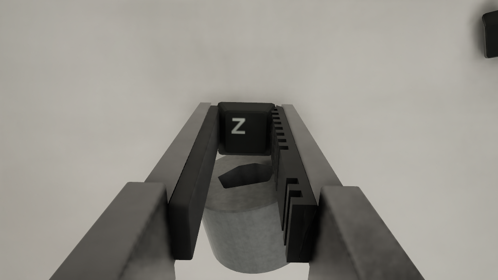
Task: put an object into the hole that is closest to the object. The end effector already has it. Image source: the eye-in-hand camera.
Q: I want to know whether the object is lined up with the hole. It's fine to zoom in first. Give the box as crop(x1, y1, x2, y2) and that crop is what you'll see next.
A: crop(190, 80, 310, 200)
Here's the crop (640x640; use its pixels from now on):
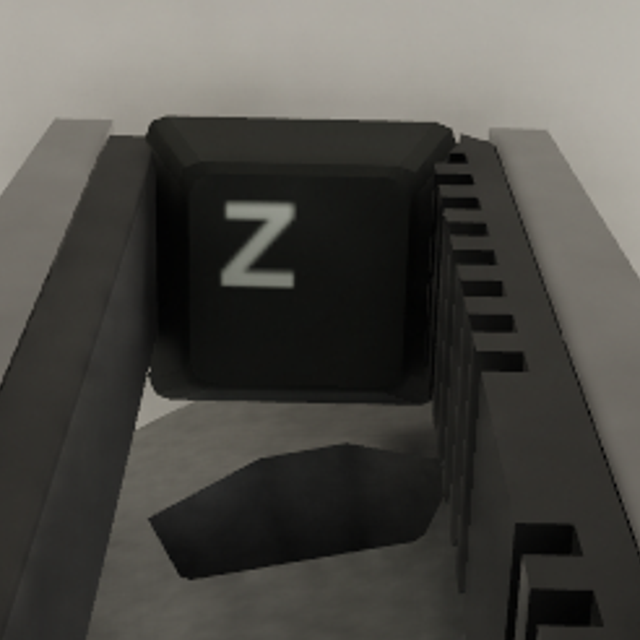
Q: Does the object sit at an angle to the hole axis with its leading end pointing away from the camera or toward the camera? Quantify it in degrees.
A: toward, 1°
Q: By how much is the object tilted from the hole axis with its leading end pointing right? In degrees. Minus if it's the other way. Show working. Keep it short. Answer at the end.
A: Leading end at [295, 411]
10 mm back along its center line: [298, 262]
If it were straight, that would be at [261, 267]
The difference has a component of 37.5 px right
At about 16.62 px/mm, that's 37.5 / 16.62 = 2.3 mm
Its rear end leans asin(2.3 / 10) = 13° that way, so its leading end points left
Answer: -13
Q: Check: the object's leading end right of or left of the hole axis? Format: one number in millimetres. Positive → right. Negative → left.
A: +0.9
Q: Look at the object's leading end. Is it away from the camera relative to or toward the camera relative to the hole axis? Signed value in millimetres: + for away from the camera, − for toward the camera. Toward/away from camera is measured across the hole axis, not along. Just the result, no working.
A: +6.3
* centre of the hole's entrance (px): [302, 502]
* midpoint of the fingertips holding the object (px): [299, 224]
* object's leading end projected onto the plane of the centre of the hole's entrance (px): [304, 449]
